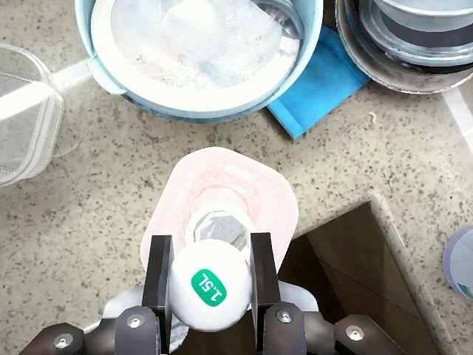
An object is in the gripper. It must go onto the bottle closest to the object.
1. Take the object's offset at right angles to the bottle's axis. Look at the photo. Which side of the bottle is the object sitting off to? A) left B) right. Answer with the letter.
A
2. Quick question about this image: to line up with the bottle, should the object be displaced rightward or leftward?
It should be displaced rightward.
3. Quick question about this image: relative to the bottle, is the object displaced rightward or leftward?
It's displaced leftward.
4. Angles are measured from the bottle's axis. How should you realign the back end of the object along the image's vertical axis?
Tilt it down
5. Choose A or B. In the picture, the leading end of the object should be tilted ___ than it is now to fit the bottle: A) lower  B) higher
B
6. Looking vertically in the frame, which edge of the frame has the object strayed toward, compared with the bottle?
The bottom edge
